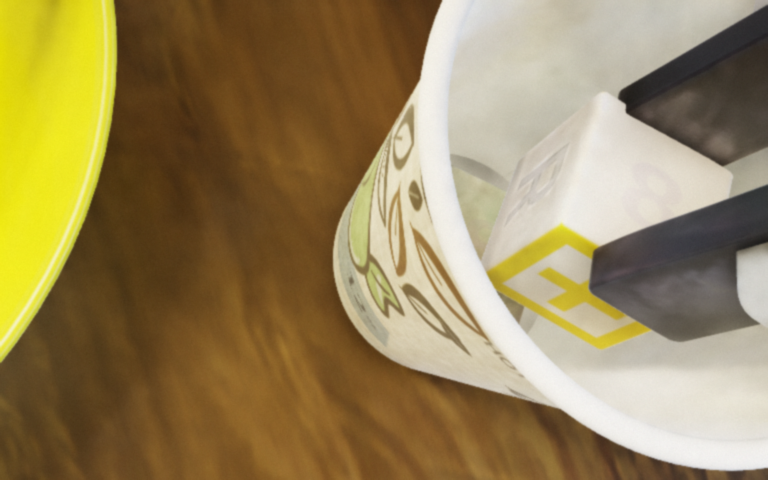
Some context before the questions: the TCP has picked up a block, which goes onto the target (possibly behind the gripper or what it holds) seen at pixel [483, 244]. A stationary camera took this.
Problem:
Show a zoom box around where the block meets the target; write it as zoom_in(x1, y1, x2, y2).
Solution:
zoom_in(368, 0, 768, 400)
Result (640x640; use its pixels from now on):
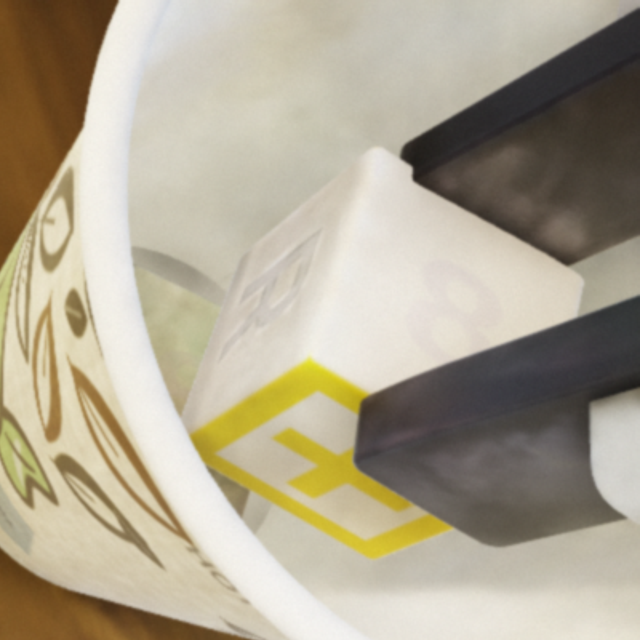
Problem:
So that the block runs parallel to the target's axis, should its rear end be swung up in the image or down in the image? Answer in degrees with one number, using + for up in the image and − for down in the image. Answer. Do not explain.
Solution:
-8
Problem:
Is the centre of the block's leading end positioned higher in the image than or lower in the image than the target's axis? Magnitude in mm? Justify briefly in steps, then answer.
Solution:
Leading end at (303, 405), target at (185, 391)
Gap along the axis ≈ 32.1 mm
Pushed straight on, it lands at (196, 439)
Its miss has a component of 48.6 px down in the image
Scale that way ≈ 6.91 px/mm
Offset = 48.6 / 6.91 = 7.0 mm
So: 7.0 mm lower
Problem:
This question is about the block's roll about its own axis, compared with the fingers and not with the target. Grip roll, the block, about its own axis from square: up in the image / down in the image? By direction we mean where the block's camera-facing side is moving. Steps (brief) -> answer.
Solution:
Across its leading end, its midline runs from (204, 346) to (400, 462)
Square in the fingers, that would run from (201, 356) to (402, 451)
So it's rolled about 6° up in the image
So: Up
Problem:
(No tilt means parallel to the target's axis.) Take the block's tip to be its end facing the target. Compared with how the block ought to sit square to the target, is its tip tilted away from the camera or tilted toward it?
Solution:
Toward it
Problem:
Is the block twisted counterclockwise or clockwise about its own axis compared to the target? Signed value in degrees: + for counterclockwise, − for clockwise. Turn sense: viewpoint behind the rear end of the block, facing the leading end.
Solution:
-5
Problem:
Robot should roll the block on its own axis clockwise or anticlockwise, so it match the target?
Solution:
anticlockwise
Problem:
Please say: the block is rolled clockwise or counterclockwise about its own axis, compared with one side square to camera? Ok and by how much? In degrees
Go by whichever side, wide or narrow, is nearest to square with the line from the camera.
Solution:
34° counterclockwise
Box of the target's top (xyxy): [58, 257, 303, 526]
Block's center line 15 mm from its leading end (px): (378, 361)
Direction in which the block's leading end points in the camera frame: [-0.38, 0.35, 0.86]
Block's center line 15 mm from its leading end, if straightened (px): (369, 384)
